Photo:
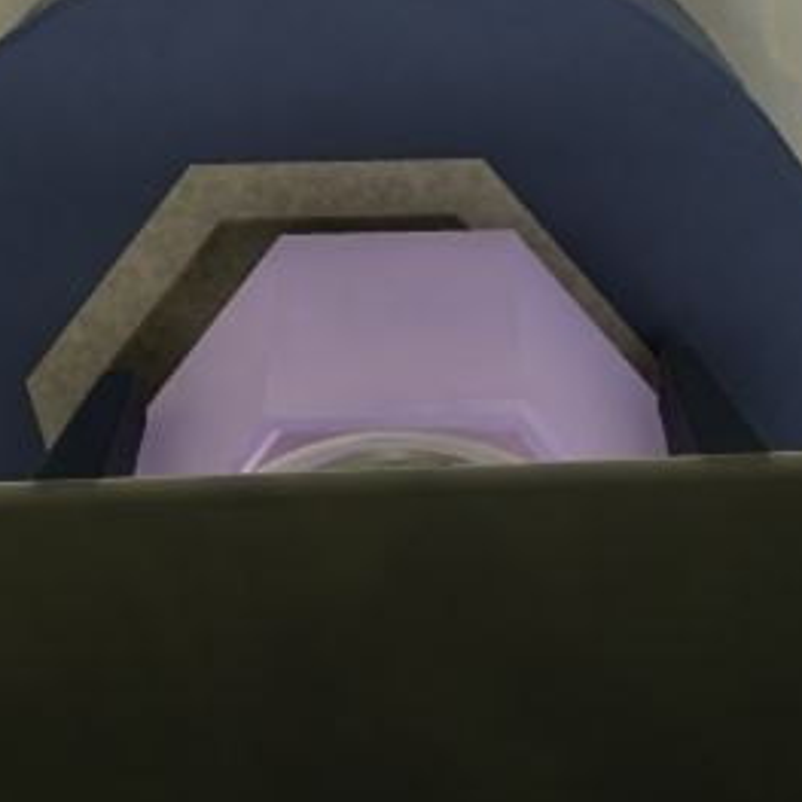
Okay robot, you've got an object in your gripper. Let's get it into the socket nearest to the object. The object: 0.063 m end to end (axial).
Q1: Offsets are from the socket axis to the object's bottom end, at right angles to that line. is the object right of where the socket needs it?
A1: yes
